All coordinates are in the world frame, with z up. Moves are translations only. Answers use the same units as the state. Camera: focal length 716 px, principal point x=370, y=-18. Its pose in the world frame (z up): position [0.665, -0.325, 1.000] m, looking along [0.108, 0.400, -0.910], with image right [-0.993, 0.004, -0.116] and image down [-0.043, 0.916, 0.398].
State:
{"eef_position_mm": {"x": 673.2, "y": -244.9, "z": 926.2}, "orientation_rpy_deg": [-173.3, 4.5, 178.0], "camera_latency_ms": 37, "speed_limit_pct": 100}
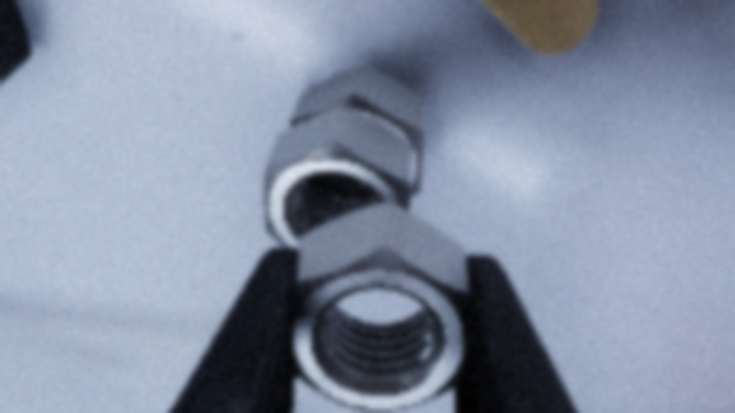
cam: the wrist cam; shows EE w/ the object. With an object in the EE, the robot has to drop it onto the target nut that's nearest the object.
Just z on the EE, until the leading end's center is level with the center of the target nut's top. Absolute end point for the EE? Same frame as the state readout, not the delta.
{"x": 673.2, "y": -244.9, "z": 913.9}
